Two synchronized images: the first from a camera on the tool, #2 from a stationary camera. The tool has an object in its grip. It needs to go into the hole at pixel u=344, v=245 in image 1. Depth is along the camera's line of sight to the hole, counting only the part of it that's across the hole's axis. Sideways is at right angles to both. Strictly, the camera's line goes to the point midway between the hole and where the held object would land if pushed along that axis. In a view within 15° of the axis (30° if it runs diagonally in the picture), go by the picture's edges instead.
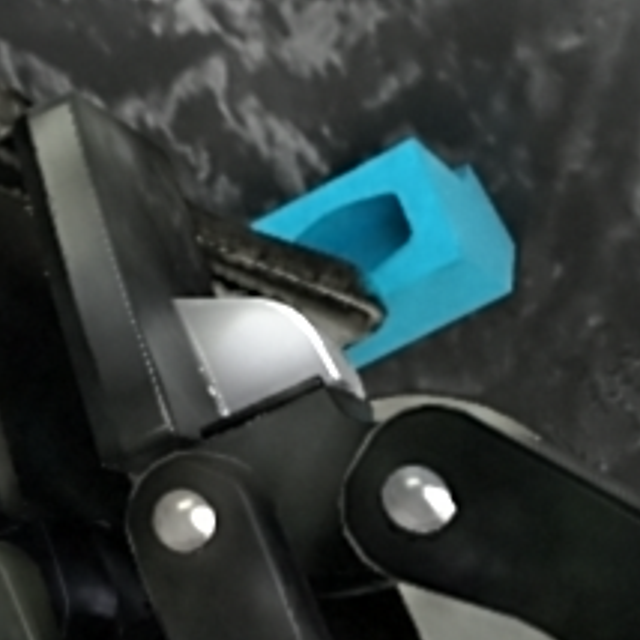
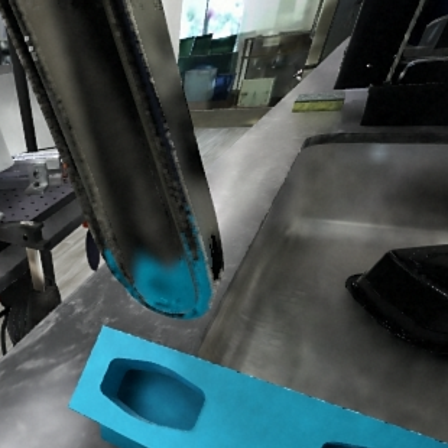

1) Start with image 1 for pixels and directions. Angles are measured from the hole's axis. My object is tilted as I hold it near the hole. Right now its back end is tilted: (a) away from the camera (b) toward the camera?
b
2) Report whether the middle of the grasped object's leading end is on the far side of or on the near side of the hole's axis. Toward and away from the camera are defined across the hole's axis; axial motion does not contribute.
Near side
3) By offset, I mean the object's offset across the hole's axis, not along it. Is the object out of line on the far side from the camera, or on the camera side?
On the camera side, 15.9 mm.
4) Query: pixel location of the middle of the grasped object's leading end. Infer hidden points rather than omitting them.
(352, 328)
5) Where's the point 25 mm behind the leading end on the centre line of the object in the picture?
(296, 300)
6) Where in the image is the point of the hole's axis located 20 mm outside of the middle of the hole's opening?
(297, 216)
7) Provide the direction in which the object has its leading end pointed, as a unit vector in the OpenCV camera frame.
[0.33, 0.40, 0.86]
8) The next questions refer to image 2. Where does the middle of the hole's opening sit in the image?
(149, 391)
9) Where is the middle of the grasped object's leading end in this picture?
(174, 305)
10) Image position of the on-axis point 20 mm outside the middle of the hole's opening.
(131, 380)
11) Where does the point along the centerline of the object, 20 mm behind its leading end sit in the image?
(158, 257)
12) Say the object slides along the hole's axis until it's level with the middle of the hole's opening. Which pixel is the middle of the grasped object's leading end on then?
(179, 322)
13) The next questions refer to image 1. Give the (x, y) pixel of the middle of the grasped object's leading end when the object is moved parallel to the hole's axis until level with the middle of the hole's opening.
(379, 341)
